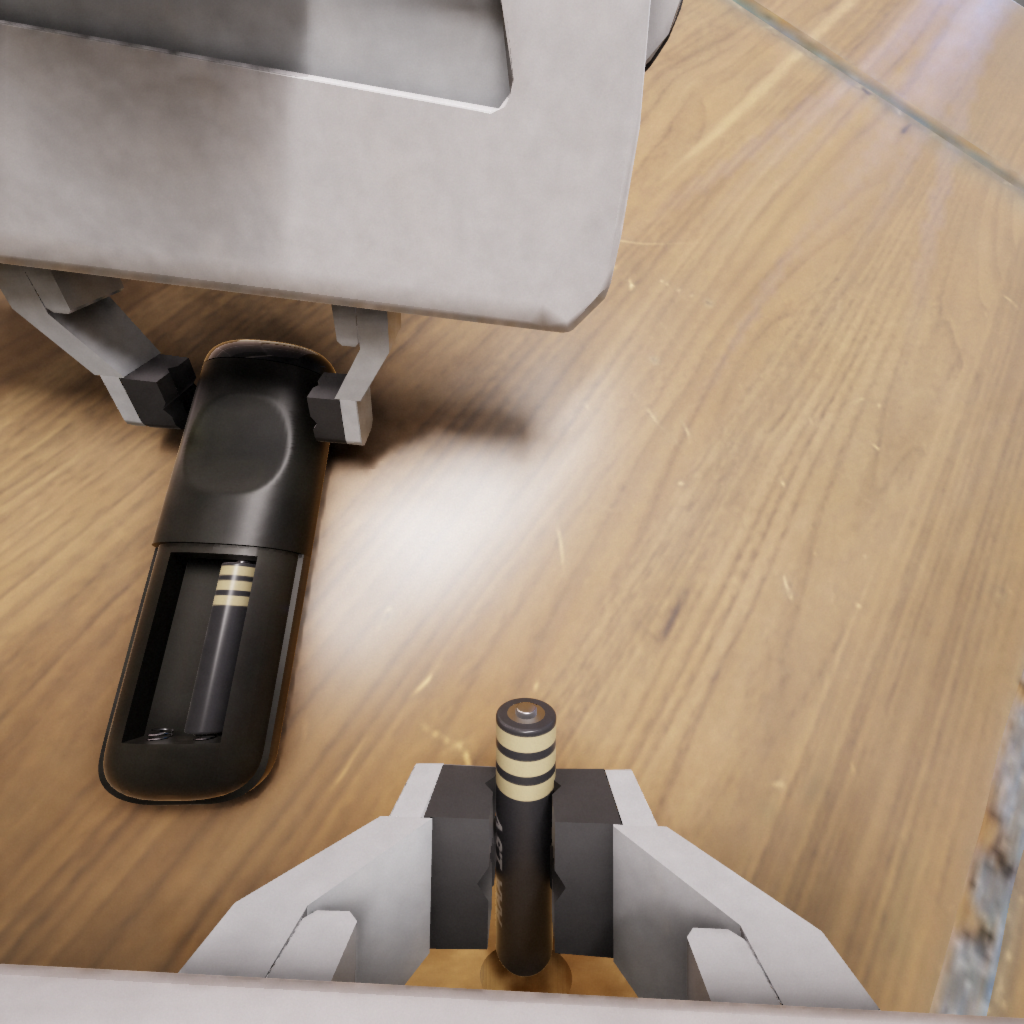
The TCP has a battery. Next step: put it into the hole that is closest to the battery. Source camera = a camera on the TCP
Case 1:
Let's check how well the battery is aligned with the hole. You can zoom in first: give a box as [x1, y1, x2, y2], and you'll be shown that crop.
[270, 584, 710, 1024]
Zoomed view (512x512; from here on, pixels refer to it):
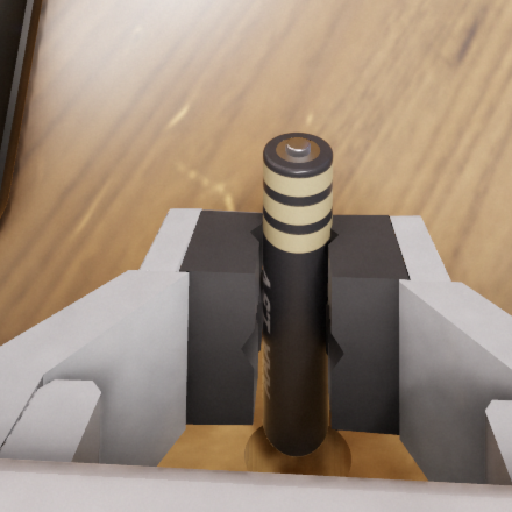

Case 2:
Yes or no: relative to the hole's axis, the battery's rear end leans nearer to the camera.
yes

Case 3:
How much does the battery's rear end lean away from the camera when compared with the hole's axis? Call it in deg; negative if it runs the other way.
-22

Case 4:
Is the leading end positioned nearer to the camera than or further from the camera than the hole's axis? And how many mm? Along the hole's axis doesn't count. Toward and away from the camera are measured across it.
0 mm

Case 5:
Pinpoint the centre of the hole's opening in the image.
(297, 453)

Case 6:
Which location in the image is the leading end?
(295, 419)

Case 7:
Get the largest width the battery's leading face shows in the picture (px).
74

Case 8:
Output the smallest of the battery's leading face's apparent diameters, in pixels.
66

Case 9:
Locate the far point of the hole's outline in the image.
(297, 416)

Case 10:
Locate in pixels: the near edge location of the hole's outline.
(297, 498)

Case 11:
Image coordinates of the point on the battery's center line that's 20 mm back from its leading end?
(296, 299)

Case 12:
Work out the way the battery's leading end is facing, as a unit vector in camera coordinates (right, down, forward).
[0.00, 1.00, 0.10]

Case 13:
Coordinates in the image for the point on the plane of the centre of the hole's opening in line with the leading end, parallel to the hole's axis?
(295, 451)
